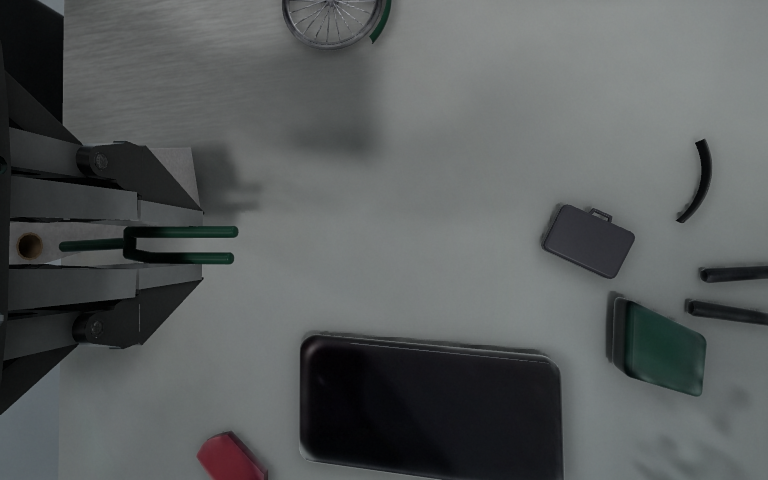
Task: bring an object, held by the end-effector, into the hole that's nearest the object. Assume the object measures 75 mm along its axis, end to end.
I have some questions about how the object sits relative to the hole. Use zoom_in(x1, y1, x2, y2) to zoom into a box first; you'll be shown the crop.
zoom_in(0, 180, 130, 310)
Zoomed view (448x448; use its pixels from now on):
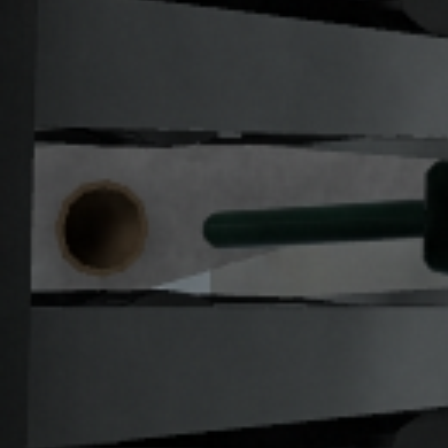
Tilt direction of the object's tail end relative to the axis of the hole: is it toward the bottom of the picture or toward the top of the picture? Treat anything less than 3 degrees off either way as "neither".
neither
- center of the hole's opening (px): (103,228)
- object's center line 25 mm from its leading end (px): (404,228)
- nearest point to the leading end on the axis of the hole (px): (202,227)
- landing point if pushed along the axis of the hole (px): (117,231)
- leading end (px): (215,230)
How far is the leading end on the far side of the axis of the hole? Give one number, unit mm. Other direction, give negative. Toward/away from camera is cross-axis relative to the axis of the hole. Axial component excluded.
1.6
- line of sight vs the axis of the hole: 40 degrees
